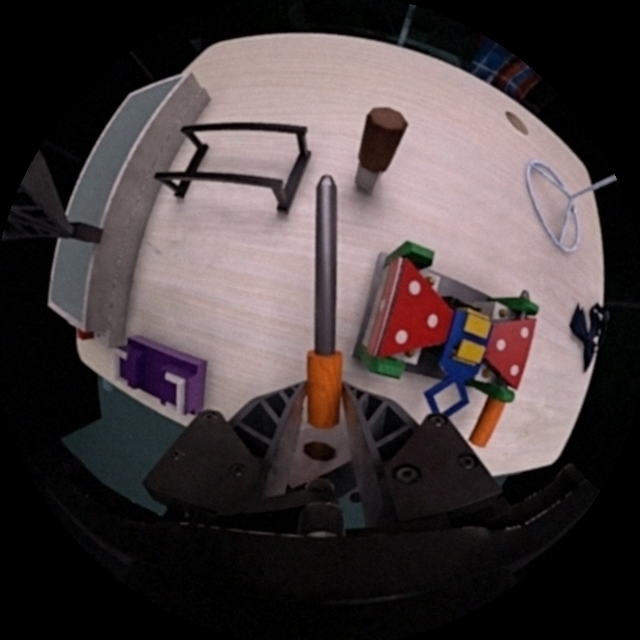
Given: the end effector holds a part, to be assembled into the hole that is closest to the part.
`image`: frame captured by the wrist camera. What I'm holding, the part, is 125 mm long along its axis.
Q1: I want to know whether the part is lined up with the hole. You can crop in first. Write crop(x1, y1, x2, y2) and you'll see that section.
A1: crop(220, 290, 420, 490)
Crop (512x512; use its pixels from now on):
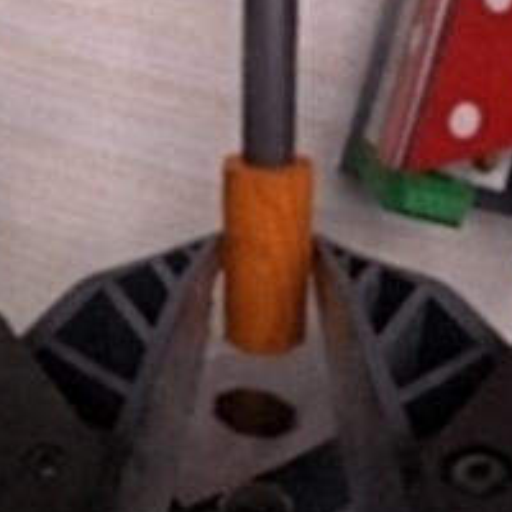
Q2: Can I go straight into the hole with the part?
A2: Not yet. Tilt the part's back end 10° right and 7° away from the camera, pivoting on its leading end. Shift the part 2.1 mm right and 2.3 mm towards the camera. Then push it straight in.
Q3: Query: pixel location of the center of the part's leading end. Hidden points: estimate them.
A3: [265, 333]
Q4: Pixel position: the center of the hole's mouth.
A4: [255, 412]
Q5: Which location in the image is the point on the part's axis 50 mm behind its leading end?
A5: [269, 103]
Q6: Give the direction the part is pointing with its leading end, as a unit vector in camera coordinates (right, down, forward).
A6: [-0.01, 0.99, 0.16]
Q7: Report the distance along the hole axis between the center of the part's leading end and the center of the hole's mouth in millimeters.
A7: 19.4 mm
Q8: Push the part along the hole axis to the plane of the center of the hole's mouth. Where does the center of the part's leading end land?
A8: [247, 404]
